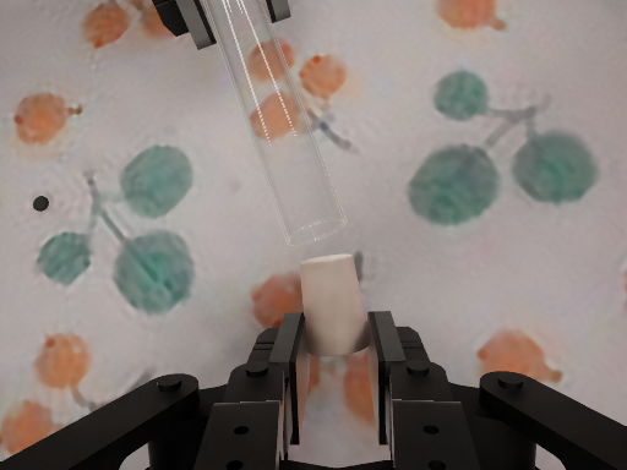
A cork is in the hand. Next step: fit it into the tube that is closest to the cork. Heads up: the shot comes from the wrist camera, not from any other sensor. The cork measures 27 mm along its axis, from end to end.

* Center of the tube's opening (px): (317, 233)
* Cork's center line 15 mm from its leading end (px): (333, 307)
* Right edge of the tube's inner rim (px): (344, 223)
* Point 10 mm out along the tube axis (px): (328, 263)
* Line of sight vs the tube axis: 76°
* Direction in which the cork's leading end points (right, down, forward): [-0.15, -0.99, -0.06]
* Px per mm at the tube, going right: 3.3
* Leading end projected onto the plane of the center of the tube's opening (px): (316, 232)
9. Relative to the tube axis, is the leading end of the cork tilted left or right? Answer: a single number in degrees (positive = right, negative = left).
11
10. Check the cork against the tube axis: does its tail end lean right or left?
Left
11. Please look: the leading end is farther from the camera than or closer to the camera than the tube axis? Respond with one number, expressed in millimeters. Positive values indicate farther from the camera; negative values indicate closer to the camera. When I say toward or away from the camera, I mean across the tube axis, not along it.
0
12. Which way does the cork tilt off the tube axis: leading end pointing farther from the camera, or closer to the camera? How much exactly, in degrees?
17° closer
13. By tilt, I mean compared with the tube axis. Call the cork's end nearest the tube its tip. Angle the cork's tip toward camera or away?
away
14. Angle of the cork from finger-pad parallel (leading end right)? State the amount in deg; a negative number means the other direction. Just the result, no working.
-7
